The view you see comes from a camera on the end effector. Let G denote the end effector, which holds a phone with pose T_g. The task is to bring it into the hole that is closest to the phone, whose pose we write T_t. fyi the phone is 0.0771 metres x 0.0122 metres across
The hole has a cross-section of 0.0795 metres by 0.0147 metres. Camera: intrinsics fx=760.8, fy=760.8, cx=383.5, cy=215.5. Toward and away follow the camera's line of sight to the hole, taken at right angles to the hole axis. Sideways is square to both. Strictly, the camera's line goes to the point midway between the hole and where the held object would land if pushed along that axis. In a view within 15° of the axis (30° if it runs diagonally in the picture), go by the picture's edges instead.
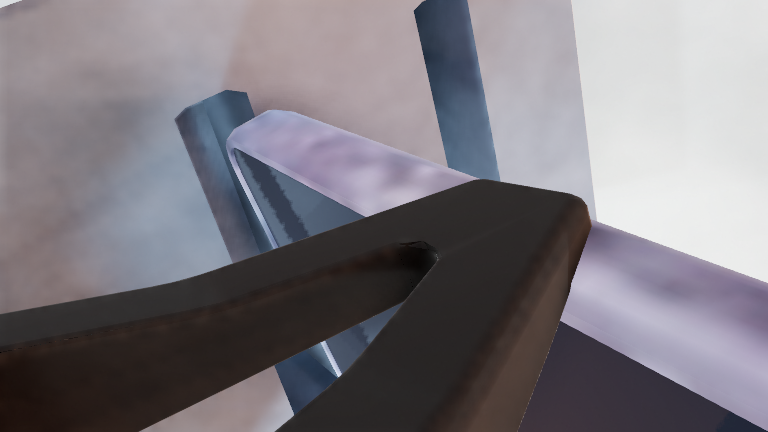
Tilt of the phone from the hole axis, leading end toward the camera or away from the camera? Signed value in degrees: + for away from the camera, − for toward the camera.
+5
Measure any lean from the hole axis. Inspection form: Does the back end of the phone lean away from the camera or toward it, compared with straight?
The back end leans 5° toward the camera.
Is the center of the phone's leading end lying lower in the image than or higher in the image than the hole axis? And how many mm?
Higher, 5 mm
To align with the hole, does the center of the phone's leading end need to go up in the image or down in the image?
Down
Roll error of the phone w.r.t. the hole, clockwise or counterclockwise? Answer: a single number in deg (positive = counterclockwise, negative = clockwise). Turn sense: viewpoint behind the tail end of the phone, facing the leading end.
+5
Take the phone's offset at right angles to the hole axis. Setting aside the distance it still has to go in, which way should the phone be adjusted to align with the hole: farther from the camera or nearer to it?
Nearer
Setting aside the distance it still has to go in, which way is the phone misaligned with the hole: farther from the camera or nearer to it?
Farther
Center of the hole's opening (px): [274, 273]
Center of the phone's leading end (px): [315, 274]
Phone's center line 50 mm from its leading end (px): [458, 379]
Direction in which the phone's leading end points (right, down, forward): [-0.51, -0.26, 0.82]
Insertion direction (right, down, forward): [-0.58, -0.28, 0.77]
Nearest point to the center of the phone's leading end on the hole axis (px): [285, 281]
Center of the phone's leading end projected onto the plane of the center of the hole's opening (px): [304, 266]
